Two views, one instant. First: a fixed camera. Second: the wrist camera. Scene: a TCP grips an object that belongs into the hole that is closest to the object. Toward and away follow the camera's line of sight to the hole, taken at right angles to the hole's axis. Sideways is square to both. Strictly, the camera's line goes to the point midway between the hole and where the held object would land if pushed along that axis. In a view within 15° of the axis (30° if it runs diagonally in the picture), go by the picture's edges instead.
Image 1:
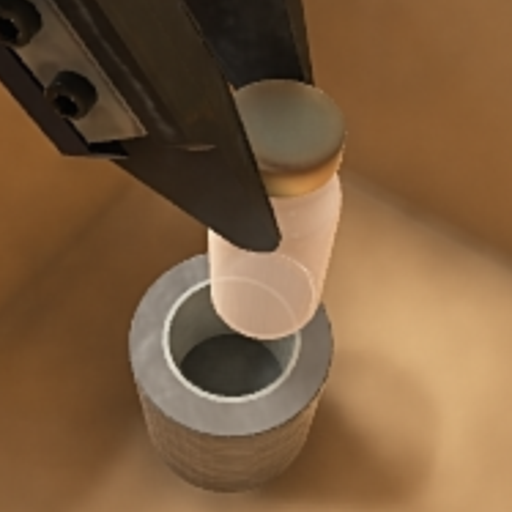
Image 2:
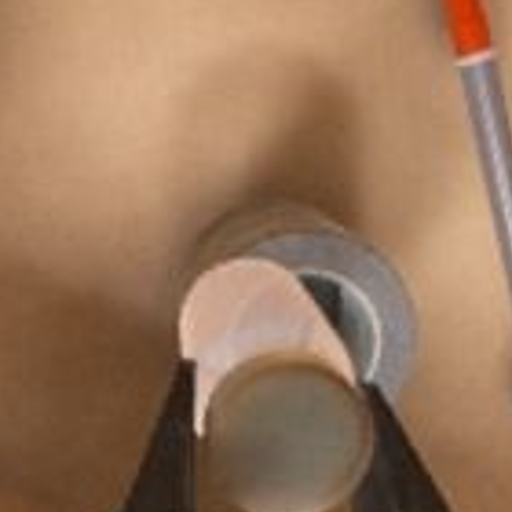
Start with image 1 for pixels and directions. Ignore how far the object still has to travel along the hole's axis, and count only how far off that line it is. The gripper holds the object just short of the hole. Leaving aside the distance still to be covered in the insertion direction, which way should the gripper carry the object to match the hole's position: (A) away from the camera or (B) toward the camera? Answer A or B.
B
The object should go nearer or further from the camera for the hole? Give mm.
Nearer, 10.0 mm.
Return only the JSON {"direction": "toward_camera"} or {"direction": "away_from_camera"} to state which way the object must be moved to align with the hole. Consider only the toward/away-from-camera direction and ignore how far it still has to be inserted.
{"direction": "toward_camera"}
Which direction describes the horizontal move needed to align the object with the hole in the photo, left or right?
Left
